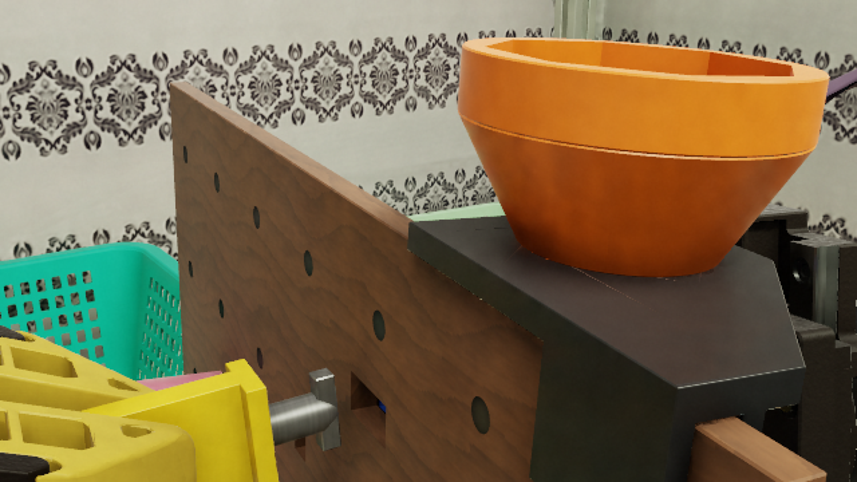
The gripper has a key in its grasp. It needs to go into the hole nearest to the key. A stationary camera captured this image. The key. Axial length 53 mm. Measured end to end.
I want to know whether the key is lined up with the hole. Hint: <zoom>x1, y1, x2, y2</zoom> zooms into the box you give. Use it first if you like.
<zoom>130, 152, 460, 482</zoom>
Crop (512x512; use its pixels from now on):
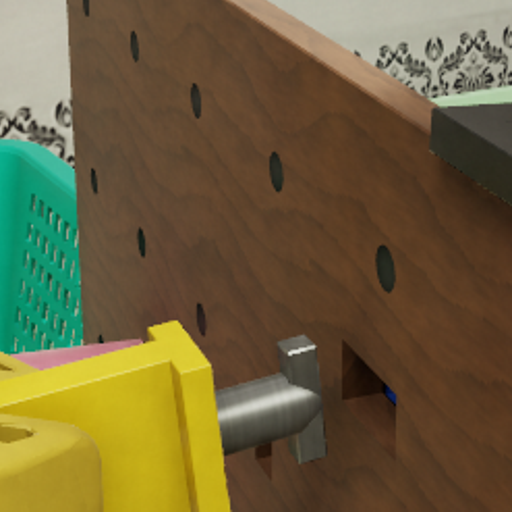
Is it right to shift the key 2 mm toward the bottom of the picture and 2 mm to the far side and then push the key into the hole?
No. Tilt the key's back end 5.1 degrees toward the top of the picture and 2.6 degrees to the near side, pivoting on its leading end. Then make that move, and guide it straight in.
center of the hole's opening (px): (368, 397)
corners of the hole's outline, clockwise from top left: (343, 339), (396, 396), (395, 459), (342, 399)
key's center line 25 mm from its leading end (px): (125, 451)
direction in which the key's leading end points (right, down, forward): [0.89, -0.20, 0.40]
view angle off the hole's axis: 69.5 degrees
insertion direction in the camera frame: [0.90, -0.11, 0.43]
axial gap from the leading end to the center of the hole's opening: 7 mm
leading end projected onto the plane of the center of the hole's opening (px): (370, 385)
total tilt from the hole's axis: 5.7 degrees
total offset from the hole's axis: 2 mm
